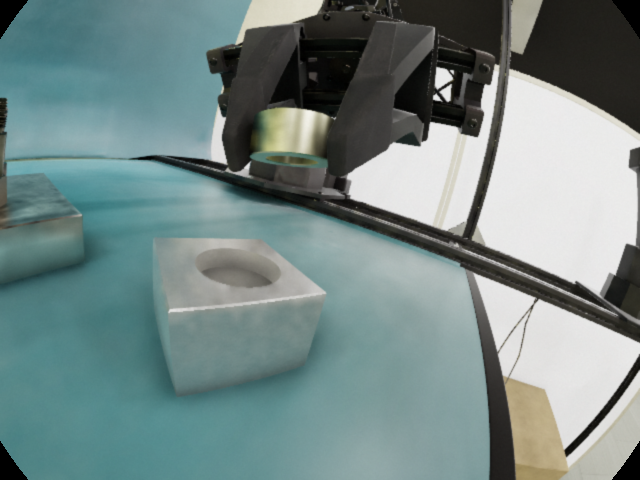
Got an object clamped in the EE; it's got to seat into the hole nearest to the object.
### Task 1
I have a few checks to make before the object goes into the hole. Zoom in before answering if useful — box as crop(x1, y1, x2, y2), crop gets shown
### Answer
crop(150, 80, 390, 320)
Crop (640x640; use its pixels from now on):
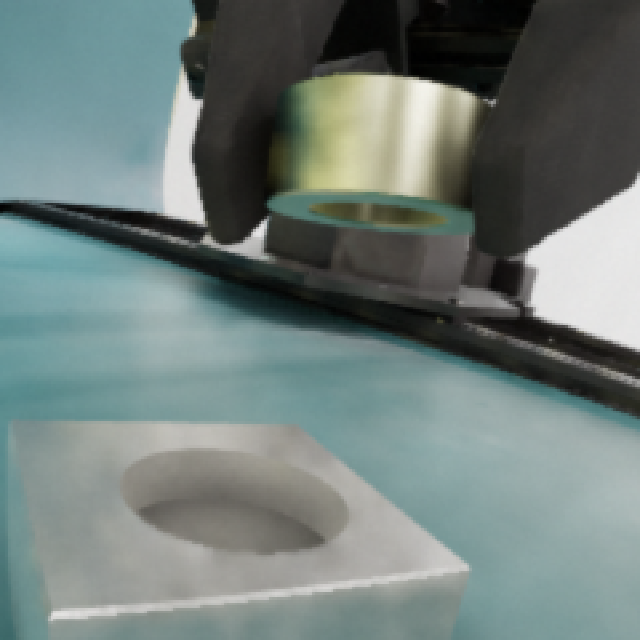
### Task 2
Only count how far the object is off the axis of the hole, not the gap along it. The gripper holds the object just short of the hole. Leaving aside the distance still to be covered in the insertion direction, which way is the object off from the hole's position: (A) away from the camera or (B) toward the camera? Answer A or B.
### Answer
A
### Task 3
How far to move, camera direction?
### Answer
1.7 mm toward the camera.
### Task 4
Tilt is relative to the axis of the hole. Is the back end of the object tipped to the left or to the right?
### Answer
left
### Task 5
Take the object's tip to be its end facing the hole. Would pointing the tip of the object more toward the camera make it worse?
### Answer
Yes
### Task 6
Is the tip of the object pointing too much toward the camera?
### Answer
Yes
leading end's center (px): x=378, y=216
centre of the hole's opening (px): x=235, y=493
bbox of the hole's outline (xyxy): [119, 448, 349, 553]
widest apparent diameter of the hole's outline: 232 px
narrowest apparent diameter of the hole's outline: 99 px
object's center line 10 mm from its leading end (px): x=389, y=128
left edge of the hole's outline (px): x=123, y=472
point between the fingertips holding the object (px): x=361, y=178
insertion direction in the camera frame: [-0.24, 0.93, 0.27]
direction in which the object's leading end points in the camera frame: [-0.10, 0.98, 0.14]
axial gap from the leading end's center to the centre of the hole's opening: 34.1 mm
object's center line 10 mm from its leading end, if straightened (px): x=400, y=127
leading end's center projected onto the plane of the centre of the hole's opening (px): x=316, y=502
